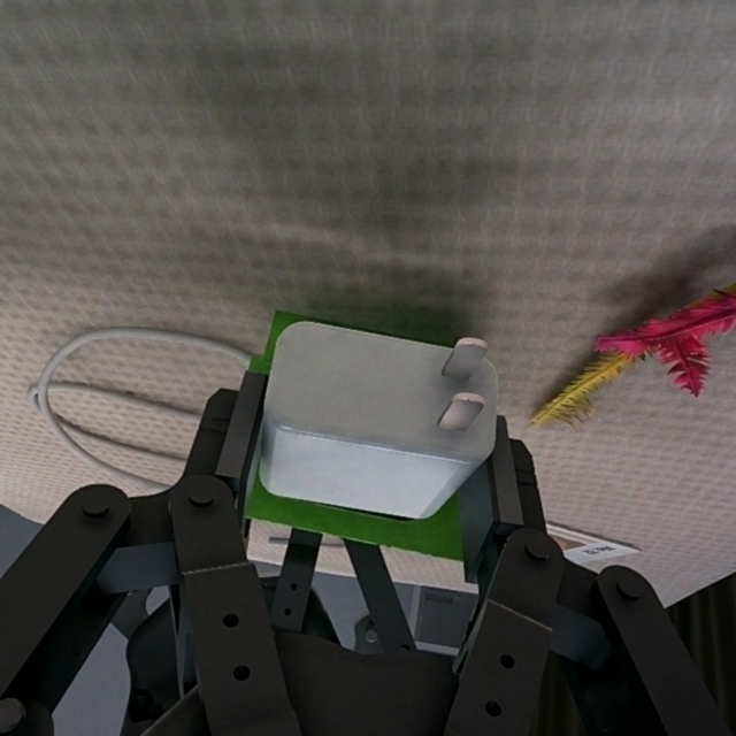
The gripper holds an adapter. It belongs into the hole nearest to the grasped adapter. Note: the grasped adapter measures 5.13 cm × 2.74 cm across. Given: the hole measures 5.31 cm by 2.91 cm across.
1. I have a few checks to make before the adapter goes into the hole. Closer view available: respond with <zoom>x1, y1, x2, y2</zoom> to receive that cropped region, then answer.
<zoom>190, 280, 520, 610</zoom>
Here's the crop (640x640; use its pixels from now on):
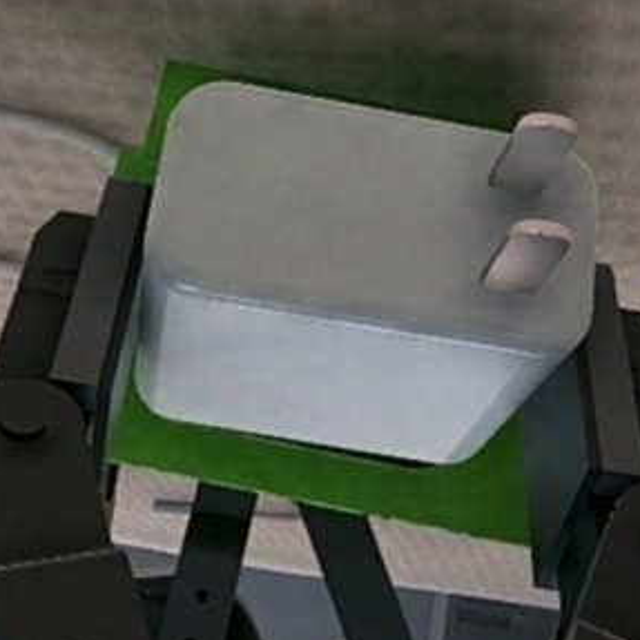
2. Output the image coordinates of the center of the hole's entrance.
(315, 355)
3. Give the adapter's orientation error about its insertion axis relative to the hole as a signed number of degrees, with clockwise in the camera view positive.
-3°
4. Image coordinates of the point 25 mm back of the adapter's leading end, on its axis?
(345, 293)
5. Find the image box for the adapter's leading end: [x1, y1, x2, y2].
[127, 239, 495, 473]
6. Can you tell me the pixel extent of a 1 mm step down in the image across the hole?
6.5
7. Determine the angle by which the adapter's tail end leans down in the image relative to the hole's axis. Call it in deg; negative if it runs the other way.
-17
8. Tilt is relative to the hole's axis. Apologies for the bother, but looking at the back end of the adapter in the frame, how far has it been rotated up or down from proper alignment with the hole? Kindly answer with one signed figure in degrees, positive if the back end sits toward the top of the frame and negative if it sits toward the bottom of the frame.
+17°
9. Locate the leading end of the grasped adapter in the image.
(318, 354)
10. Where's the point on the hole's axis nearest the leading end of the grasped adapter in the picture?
(318, 353)
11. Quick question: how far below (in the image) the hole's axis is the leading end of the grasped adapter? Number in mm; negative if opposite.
0.1
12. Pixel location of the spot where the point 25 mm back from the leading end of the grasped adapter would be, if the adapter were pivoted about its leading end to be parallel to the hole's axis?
(325, 349)
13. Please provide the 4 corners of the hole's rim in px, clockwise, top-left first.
(169, 228), (499, 298), (464, 483), (126, 413)
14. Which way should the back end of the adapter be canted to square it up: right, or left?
It should be canted left.
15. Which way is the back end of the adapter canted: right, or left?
It's canted right.
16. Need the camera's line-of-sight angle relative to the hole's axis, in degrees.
2
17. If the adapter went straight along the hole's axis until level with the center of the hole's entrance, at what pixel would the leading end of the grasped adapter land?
(315, 356)
